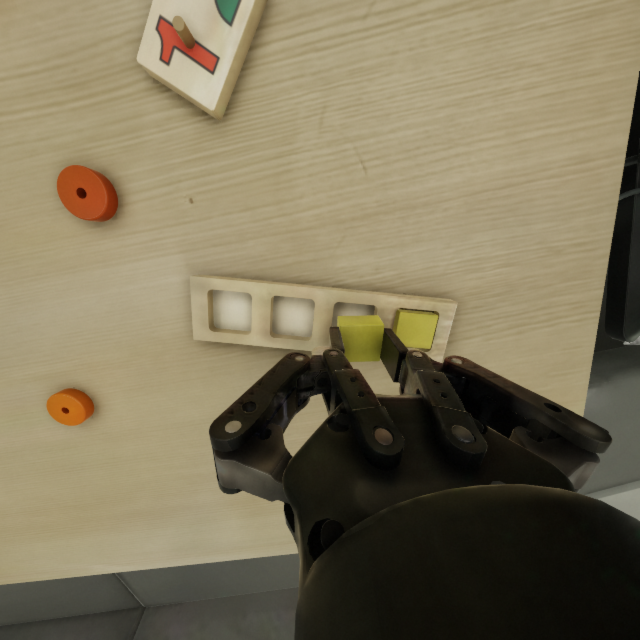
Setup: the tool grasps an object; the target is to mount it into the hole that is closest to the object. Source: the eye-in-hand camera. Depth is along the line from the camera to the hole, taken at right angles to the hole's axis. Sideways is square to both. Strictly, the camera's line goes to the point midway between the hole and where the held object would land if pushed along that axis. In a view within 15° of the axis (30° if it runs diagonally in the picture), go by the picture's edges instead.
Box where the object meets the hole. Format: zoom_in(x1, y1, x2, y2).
zoom_in(300, 280, 400, 380)
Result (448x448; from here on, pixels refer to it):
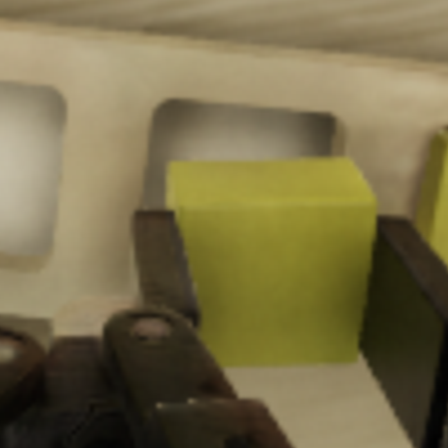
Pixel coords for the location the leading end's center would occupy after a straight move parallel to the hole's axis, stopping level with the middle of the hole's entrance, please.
(243, 213)
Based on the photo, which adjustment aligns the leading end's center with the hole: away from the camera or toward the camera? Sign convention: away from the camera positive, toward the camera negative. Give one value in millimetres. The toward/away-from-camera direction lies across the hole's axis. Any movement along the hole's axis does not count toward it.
-3
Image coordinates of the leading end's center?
(254, 238)
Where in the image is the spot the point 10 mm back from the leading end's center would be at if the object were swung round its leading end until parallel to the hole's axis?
(262, 259)
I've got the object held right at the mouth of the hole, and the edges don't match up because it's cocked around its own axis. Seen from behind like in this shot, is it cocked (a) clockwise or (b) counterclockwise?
b
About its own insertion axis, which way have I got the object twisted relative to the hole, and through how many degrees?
Counterclockwise, through 5.9 degrees.
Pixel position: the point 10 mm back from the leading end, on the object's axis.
(265, 267)
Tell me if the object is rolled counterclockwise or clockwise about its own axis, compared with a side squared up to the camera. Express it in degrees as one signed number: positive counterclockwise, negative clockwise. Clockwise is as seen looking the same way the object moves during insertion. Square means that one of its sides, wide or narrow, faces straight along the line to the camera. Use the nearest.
-21.3
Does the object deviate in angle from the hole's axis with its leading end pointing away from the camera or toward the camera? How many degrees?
9.1° toward
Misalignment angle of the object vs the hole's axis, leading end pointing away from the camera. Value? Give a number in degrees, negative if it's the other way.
-9.1
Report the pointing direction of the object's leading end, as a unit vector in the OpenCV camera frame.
[-0.03, -0.42, 0.91]
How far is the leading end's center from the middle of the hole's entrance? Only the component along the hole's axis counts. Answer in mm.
Unclear from this far: roughly 0 to 16 mm. A closer look would help.
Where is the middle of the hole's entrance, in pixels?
(238, 201)
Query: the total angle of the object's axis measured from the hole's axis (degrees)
9.2
